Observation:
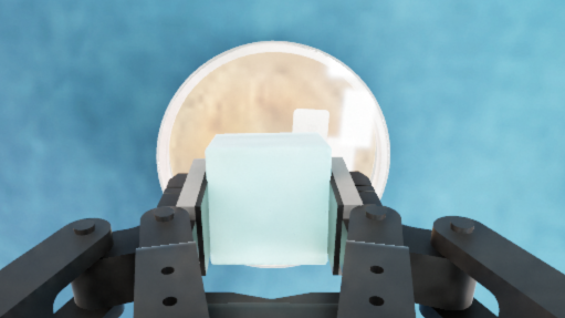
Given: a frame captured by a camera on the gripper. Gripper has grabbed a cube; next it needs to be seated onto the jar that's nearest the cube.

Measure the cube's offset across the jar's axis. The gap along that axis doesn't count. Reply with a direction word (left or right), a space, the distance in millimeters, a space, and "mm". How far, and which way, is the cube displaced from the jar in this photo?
left 1.8 mm

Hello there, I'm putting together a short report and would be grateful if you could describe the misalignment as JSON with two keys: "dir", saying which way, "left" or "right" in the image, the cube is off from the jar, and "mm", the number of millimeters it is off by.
{"dir": "left", "mm": 1.8}

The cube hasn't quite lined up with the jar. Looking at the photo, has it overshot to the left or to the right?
It has overshot to the left.

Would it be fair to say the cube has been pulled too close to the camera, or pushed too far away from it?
pushed

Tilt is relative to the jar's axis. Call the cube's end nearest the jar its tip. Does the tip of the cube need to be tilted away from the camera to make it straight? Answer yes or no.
no

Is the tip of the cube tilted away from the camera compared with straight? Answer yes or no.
yes
